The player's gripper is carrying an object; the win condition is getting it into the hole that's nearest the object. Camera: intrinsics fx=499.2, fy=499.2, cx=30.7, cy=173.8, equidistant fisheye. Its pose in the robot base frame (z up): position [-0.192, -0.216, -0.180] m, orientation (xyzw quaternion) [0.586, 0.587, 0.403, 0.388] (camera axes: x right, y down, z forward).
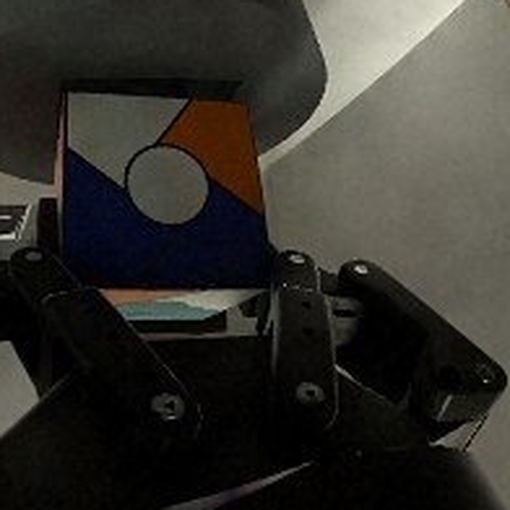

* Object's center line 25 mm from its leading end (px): (145, 208)
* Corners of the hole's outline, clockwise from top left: (59, 79), (243, 80), (195, 155), (55, 158)
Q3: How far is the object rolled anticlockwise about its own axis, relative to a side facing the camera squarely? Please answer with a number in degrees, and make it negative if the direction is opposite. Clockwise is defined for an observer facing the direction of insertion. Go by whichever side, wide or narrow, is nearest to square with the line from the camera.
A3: -13
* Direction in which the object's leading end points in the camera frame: [0.04, -0.91, 0.41]
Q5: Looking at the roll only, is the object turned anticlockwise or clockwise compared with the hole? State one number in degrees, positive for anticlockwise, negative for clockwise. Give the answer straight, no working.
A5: -2
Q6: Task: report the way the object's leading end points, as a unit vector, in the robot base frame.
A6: [0.04, 0.06, -1.00]
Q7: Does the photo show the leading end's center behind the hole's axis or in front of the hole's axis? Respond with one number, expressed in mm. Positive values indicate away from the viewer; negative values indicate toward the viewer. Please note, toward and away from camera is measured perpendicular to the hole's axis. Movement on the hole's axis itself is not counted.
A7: -3.4
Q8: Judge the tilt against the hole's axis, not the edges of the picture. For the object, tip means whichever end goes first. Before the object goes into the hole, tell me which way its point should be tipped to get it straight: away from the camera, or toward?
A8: Toward
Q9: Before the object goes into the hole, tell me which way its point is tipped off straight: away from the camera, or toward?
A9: Away
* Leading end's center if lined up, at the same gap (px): (142, 144)
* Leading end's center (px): (141, 140)
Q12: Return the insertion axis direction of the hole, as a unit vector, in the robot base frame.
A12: [0.00, 0.00, -1.00]
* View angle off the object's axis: 62 deg
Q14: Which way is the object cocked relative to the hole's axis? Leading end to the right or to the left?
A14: Right
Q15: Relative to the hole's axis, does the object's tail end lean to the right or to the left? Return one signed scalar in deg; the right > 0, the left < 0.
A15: -3
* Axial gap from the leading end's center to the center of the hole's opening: 8.4 mm
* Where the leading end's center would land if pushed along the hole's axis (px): (139, 119)
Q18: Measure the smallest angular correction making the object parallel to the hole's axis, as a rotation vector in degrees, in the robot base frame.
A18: [-3, 2, 0]
